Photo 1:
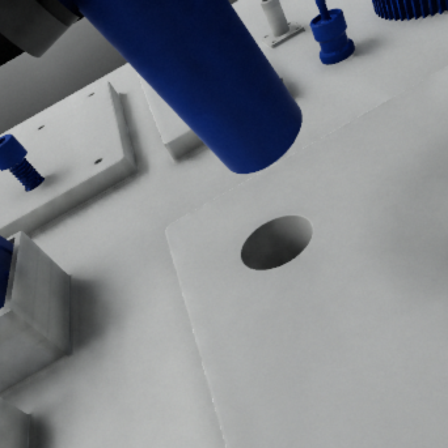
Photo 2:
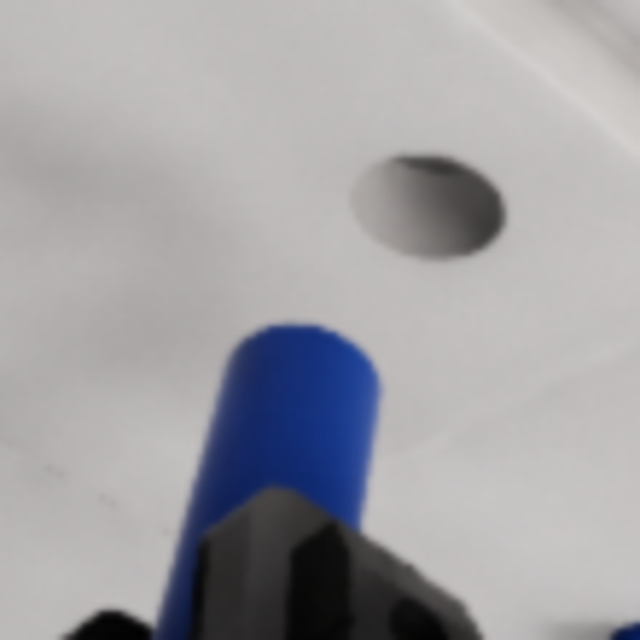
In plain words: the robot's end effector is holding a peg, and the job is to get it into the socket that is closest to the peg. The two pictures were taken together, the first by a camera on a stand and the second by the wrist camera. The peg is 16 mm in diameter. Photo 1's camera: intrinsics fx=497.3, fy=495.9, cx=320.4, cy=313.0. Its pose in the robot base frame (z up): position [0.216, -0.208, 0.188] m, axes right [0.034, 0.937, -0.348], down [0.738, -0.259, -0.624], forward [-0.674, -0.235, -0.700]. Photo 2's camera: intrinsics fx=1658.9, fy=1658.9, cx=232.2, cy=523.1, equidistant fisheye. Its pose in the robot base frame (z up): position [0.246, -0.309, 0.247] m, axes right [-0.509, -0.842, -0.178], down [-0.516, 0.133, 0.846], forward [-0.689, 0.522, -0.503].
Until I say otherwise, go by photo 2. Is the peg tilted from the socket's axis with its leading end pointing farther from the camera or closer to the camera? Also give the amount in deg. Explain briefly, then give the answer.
If it were straight, the peg would be seen about 55° from end-on
It's seen about 40° from end-on
Its back end leans 55 - 40 = 15° closer to the camera, so its leading end points farther from the camera
Answer: farther, 15 degrees

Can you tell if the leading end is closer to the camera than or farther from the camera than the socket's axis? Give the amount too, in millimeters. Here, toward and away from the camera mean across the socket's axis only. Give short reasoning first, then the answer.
Photo 2: leading end at (302, 384), socket at (426, 209)
Photo 1: leading end at (263, 137), socket at (276, 241)
Let g be the gap along the axis, d the offset away from photo 2's camera, and s the offset to the right in photo 2
s ≈ -9.6 mm
In photo 2 it looks 19.1 mm out along the axis: 0.74 g + 0.67 d + 0.02 s = 19.1
In photo 1 it looks 6.8 mm across the axis (right is positive): 0.8 d - 0.6 s = 6.8
Solving: g = 24.9 mm, d = 1.3 mm
Answer: farther, 1.3 mm

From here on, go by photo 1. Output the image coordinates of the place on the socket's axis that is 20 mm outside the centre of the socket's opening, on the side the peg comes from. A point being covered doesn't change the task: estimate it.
(232, 164)

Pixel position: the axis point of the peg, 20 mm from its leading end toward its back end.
(185, 39)

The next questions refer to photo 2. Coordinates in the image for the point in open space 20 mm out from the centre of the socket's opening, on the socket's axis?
(404, 355)

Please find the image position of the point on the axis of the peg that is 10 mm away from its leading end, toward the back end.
(288, 450)

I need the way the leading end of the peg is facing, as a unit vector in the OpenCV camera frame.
[0.16, -0.69, 0.70]

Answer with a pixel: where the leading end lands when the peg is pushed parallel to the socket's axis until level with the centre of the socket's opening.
(337, 202)

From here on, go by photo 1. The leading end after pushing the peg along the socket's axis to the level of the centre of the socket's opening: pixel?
(314, 241)
